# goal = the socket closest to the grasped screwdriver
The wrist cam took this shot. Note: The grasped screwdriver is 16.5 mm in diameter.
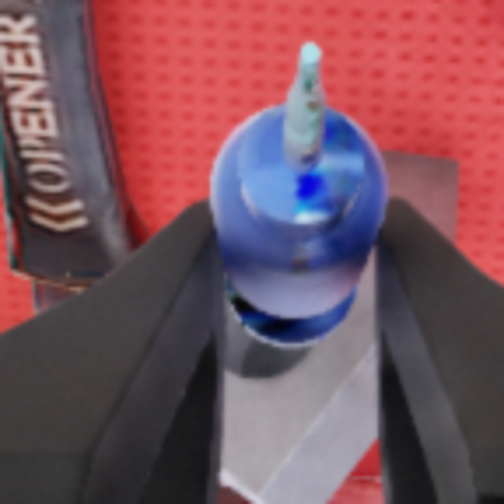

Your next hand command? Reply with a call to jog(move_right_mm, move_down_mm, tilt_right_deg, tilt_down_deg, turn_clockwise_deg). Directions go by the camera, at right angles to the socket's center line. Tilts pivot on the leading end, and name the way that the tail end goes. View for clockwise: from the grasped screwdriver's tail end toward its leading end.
jog(-8.3, -2.3, -12, -14, 0)
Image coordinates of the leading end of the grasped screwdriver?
(290, 285)
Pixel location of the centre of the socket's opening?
(261, 321)
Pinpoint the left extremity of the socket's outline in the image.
(202, 326)
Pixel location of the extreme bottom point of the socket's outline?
(261, 379)
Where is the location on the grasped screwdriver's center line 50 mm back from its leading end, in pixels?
(296, 225)
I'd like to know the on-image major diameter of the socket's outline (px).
122 px
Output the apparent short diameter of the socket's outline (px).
111 px
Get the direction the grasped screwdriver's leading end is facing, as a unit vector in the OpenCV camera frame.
[0.04, 0.11, 0.99]
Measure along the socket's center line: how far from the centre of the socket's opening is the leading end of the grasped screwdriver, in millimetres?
18.5 mm
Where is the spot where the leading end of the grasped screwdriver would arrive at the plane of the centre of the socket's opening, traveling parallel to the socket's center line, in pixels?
(319, 331)
